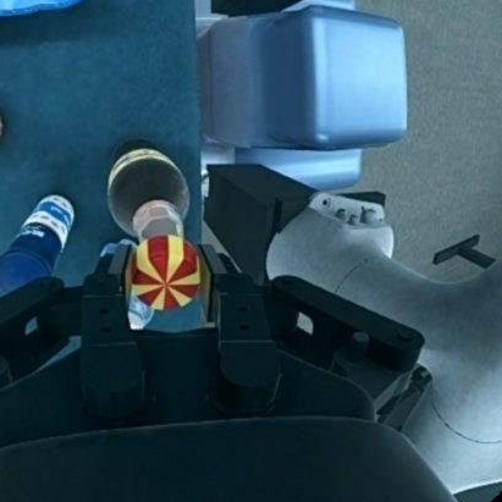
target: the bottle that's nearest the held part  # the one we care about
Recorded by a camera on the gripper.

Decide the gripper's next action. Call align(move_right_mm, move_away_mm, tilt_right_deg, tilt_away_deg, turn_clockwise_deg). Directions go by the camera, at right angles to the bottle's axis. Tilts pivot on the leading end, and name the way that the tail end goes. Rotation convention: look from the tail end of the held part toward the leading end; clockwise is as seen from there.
align(2.8, -1.6, 7, 0, 0)

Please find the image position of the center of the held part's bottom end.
(164, 264)

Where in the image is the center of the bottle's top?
(161, 236)

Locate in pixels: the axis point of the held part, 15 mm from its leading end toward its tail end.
(165, 281)

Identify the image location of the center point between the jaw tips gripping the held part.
(164, 268)

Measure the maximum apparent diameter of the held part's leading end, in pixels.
67 px

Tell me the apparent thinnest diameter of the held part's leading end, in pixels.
57 px

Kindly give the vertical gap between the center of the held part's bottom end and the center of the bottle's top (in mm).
29 mm

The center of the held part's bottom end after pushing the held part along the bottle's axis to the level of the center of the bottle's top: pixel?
(157, 240)

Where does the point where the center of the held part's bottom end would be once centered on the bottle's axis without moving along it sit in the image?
(169, 259)
